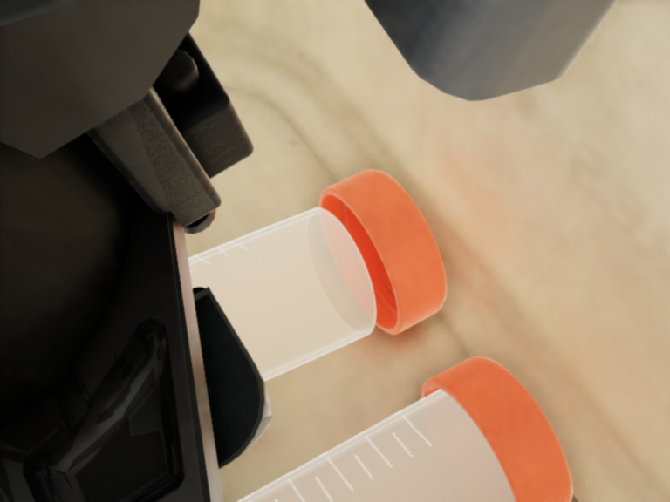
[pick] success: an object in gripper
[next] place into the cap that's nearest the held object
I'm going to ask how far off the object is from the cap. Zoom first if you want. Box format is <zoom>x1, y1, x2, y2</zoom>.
<zoom>190, 120, 460, 390</zoom>
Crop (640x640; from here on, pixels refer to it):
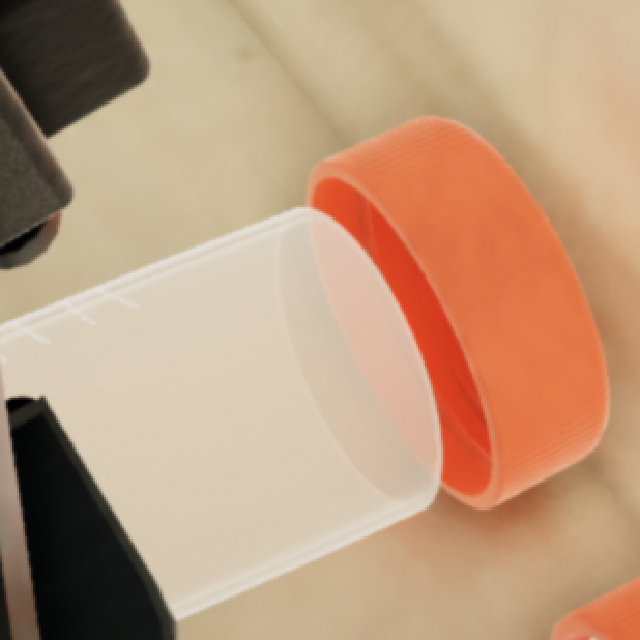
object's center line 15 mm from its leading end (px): (209, 422)
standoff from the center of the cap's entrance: 4.1 mm

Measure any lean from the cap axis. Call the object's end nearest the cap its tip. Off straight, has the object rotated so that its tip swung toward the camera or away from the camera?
Away from the camera

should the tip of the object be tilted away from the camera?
no
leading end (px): (354, 361)

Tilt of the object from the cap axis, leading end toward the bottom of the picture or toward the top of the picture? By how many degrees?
down, 3°
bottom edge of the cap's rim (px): (478, 497)
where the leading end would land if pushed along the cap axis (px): (392, 341)
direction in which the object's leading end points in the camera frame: [0.86, -0.35, 0.37]
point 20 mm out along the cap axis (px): (204, 434)

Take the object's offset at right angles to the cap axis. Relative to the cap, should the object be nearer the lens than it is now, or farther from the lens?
Nearer

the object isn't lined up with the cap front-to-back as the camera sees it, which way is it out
back, away from the camera
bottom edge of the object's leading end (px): (419, 511)
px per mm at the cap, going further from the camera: 3.1
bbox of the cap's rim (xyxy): [311, 180, 492, 497]
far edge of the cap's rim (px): (357, 358)
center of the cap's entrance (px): (398, 338)
